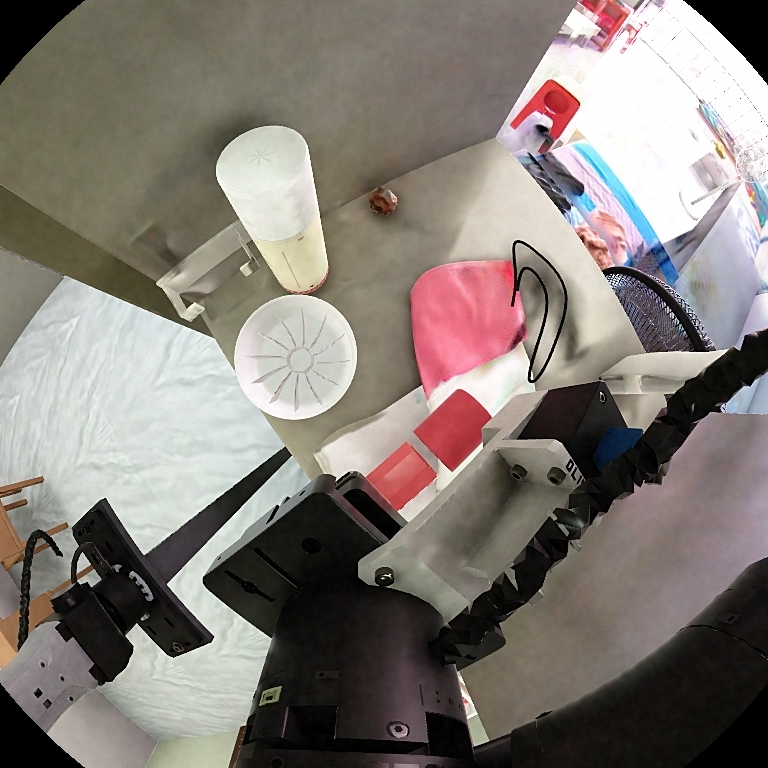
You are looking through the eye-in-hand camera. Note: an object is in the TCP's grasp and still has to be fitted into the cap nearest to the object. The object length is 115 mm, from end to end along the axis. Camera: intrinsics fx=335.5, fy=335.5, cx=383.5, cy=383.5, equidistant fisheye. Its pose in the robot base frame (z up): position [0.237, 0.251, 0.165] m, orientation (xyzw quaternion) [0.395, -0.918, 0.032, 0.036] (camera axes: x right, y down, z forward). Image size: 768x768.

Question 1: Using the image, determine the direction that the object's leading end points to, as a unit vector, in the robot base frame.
[-0.03, -1.00, 0.07]

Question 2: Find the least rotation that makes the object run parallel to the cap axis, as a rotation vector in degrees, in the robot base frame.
[1, 0, 1]

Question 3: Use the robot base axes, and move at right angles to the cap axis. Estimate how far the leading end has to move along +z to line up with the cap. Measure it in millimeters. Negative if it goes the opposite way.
-5

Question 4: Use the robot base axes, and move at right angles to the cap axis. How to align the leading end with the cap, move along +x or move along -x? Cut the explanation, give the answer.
-x

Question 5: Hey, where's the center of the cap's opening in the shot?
(432, 451)

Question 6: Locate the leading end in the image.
(422, 459)

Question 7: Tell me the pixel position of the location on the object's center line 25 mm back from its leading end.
(389, 488)

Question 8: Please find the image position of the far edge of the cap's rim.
(432, 452)

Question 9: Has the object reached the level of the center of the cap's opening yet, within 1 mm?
no

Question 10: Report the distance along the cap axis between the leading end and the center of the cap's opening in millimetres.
7 mm

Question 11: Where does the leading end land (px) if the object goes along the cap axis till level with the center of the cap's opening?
(431, 451)

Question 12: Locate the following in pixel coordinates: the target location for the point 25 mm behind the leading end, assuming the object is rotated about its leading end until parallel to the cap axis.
(390, 489)
